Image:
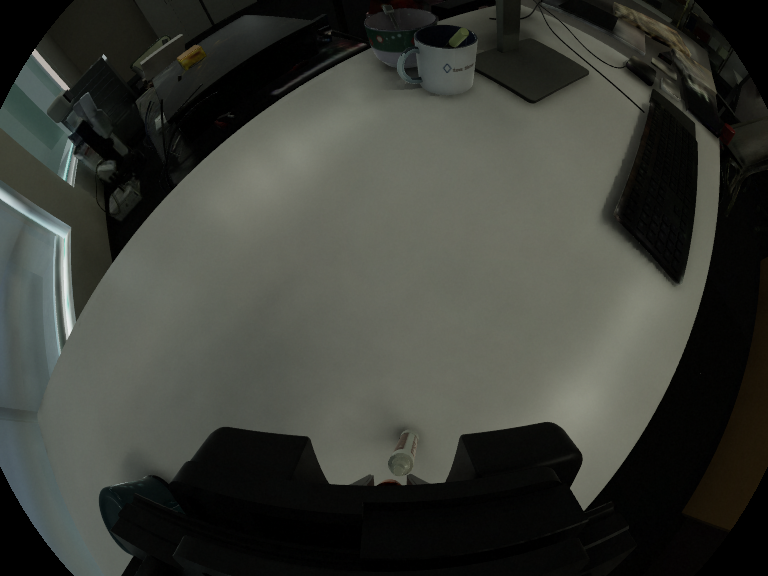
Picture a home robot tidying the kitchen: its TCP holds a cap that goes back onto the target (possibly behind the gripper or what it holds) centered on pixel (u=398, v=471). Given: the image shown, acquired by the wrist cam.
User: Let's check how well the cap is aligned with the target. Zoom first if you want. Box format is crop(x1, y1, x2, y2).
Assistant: crop(340, 420, 440, 520)
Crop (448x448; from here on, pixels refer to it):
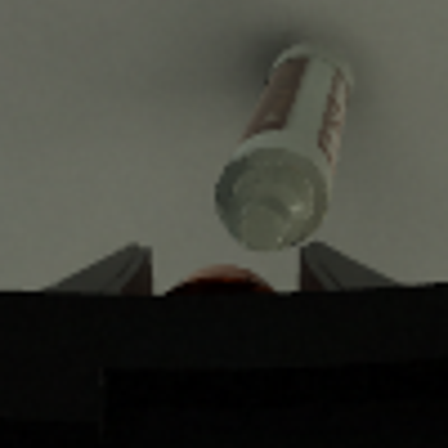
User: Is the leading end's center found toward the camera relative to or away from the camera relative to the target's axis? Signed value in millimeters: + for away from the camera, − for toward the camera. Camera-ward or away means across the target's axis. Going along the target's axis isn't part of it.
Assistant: 5.4
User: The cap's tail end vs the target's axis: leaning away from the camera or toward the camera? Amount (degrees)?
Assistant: Unclear from this view: probably between 21° toward and 11° away. A closer look or another angle would help.
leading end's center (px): [226, 319]
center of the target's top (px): [261, 230]
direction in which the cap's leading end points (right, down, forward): [0.08, 0.46, 0.88]
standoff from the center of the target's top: 22.9 mm
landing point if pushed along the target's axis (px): [241, 261]
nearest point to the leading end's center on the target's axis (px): [248, 284]
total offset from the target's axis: 5.7 mm
